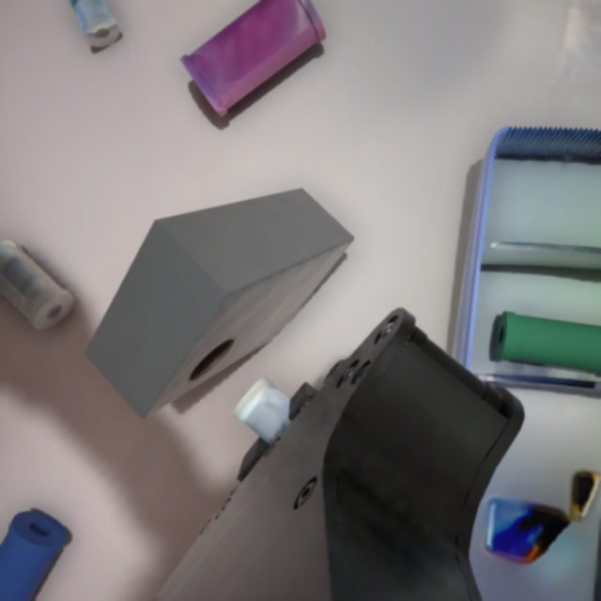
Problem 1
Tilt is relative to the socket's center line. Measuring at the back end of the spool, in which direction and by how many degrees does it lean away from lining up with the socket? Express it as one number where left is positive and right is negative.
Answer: -6°
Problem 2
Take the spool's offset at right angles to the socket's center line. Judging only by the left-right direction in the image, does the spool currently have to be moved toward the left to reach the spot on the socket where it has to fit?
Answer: Yes
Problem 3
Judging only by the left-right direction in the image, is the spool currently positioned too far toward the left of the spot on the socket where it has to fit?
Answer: No
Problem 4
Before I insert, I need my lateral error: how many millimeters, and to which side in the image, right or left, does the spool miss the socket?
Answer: 0.7 mm, right
